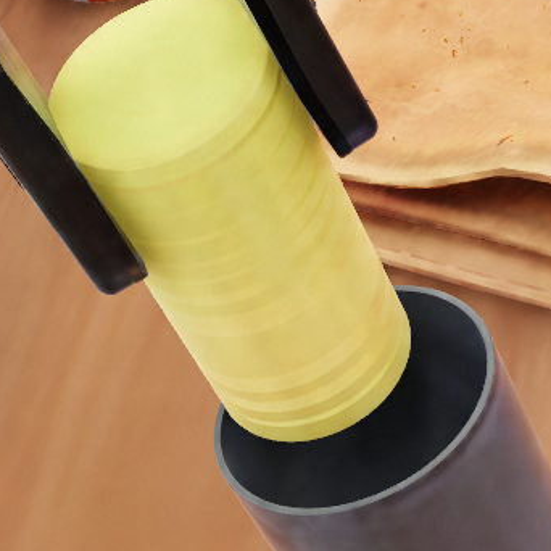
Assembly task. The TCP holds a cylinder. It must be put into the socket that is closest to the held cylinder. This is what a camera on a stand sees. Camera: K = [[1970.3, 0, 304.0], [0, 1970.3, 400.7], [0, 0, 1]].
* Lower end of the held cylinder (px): [314, 358]
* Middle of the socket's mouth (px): [350, 394]
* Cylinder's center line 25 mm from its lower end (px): [253, 251]
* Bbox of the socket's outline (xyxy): [220, 291, 486, 507]
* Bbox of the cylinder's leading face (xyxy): [220, 277, 411, 442]
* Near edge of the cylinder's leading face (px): [352, 426]
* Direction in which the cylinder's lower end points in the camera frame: [0.33, 0.57, 0.75]
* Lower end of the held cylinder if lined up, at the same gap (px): [338, 373]
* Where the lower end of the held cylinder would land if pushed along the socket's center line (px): [326, 379]
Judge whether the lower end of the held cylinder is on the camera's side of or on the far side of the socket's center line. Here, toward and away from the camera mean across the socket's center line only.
Far side
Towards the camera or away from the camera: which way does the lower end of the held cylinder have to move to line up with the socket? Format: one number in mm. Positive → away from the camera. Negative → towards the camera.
-5.6
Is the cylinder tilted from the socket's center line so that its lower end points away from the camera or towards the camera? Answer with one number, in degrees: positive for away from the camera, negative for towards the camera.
8
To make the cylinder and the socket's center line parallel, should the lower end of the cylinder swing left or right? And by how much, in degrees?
0 degrees
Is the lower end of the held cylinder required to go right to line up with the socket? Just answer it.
Yes
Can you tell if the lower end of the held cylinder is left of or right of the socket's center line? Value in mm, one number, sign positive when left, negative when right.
2.0
